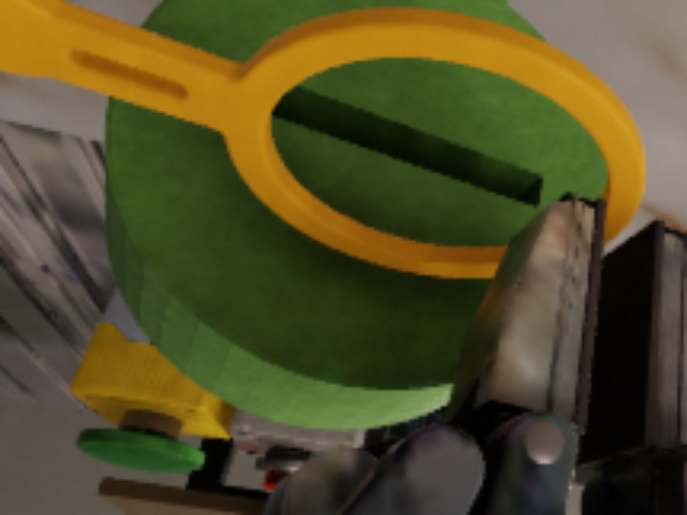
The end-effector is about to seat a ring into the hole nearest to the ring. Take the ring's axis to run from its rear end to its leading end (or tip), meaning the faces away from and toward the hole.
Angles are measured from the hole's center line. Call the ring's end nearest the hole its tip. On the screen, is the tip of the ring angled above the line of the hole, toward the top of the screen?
No
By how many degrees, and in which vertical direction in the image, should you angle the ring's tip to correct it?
5° up
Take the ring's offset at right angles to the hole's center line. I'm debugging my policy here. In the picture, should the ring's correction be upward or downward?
Upward
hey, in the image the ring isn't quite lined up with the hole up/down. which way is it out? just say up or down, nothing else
down
